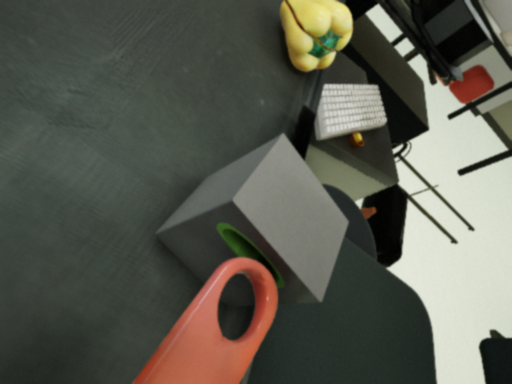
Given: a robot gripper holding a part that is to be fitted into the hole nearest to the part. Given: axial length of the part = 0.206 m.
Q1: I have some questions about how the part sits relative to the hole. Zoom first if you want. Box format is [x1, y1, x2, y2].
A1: [140, 134, 390, 384]
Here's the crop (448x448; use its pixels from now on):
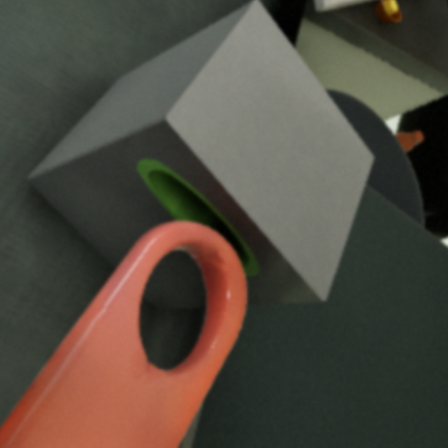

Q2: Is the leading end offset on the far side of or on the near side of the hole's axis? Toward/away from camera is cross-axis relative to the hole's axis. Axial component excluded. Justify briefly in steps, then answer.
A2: Leading end at (217, 241), hole at (200, 220)
Gap along the axis ≈ 3.3 mm
Pushed straight in, it lands at (225, 227)
Its miss has a component of 6.8 px to the near side
Scale that way ≈ 2.93 px/mm
Offset = 6.8 / 2.93 = 2.3 mm
So: near side

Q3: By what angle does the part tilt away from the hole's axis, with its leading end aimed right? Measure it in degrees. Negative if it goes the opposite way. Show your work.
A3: Leading end at (217, 241)
30 mm back along its center line: (123, 404)
If it were straight, that would be at (127, 407)
The difference has a component of 5.2 px left
At about 7.23 px/mm, that's 5.2 / 7.23 = 0.7 mm
Its back end leans asin(0.7 / 30) = 1° that way, so its leading end points right
So: 1
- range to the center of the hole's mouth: 10.3 cm
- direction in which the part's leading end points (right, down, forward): [0.45, -0.59, 0.67]
